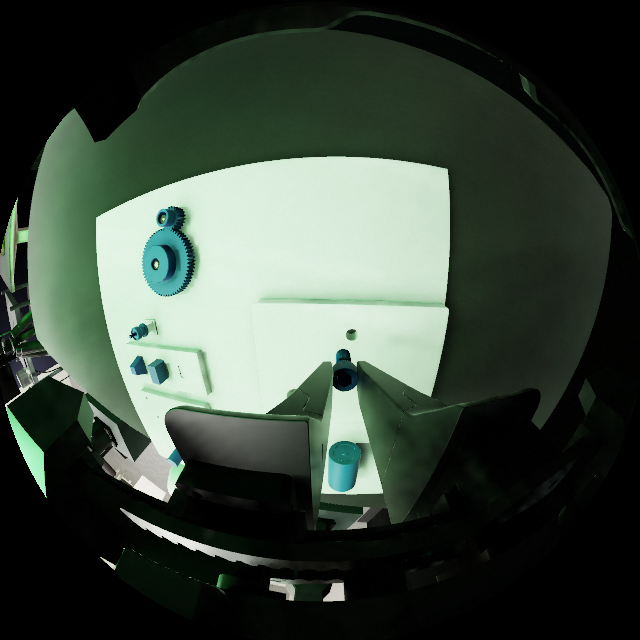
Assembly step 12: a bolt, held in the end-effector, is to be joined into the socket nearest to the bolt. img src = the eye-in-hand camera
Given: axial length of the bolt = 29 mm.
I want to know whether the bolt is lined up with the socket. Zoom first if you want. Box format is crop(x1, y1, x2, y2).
crop(320, 300, 420, 400)
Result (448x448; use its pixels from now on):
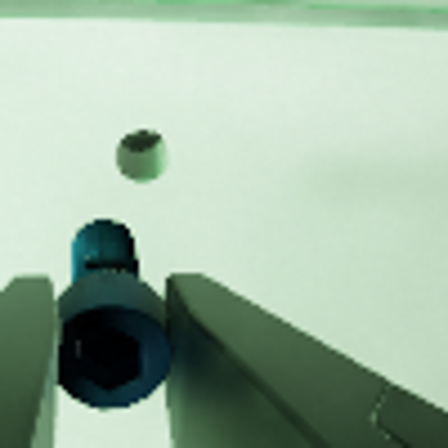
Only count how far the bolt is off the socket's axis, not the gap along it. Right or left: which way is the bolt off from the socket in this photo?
It's off to the left.
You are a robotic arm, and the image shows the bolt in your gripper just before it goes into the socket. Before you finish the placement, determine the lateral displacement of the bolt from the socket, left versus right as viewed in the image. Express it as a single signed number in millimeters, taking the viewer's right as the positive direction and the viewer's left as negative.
-6.9 mm
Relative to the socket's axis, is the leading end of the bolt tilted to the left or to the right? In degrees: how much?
1° left
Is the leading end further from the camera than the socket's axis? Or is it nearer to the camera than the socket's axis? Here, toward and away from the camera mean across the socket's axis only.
nearer
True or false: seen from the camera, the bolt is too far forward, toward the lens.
True
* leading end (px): (103, 245)
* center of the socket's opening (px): (143, 156)
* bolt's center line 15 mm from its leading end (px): (105, 301)
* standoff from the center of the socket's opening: 38.2 mm
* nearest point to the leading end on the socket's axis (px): (158, 263)
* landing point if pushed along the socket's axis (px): (99, 142)
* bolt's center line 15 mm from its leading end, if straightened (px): (104, 303)
